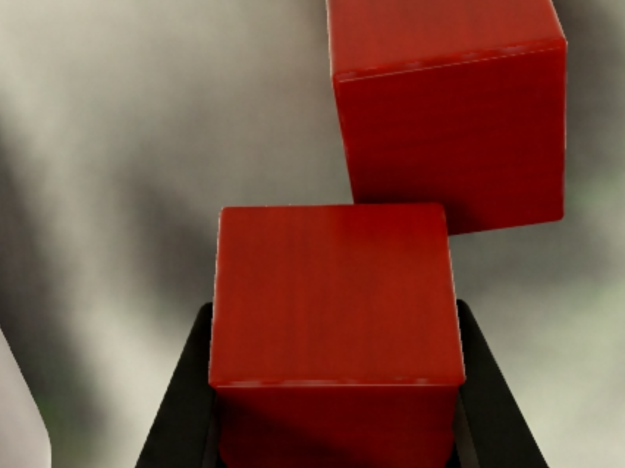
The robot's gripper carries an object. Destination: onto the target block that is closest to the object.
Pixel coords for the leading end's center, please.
(331, 273)
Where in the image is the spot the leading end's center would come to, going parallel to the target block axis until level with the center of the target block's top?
(330, 259)
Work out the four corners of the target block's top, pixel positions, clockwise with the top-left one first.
(329, 76), (569, 38), (566, 223), (361, 252)
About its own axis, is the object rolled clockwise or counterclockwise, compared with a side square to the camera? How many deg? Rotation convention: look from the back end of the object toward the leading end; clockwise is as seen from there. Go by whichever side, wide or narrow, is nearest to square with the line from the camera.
Clockwise, 1 degree
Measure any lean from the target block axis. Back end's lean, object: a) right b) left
b
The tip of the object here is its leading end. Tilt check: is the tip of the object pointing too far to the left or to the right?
right
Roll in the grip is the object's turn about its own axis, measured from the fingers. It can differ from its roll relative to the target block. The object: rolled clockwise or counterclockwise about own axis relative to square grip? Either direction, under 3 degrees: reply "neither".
neither
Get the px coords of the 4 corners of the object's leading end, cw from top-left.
(219, 202), (444, 198), (427, 335), (235, 337)
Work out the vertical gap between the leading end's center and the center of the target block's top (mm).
3.3 mm
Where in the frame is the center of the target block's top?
(455, 155)
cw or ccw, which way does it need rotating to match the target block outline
ccw
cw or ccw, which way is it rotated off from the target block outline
cw
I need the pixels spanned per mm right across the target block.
7.2
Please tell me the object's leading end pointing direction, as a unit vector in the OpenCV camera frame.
[0.00, -0.78, 0.63]
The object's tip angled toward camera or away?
toward
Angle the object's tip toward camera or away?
away
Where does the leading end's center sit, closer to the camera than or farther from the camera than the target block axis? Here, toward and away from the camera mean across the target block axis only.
Farther
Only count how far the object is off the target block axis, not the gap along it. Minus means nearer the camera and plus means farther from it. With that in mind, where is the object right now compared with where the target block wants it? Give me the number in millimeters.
+16.8 mm
